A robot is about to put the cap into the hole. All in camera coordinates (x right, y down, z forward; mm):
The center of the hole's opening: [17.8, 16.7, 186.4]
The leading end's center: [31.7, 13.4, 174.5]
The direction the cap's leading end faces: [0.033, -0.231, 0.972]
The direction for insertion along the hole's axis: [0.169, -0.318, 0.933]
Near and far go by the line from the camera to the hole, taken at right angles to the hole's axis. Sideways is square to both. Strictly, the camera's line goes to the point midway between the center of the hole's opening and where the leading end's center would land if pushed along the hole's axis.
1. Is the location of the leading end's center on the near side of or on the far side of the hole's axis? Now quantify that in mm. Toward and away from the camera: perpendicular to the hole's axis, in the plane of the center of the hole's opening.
near side, 8 mm

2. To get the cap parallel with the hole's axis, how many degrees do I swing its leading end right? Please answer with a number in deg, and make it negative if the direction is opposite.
+7.5

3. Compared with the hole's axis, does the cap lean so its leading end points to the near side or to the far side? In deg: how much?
far side, 5.9 deg

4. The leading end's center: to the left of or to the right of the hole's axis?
right
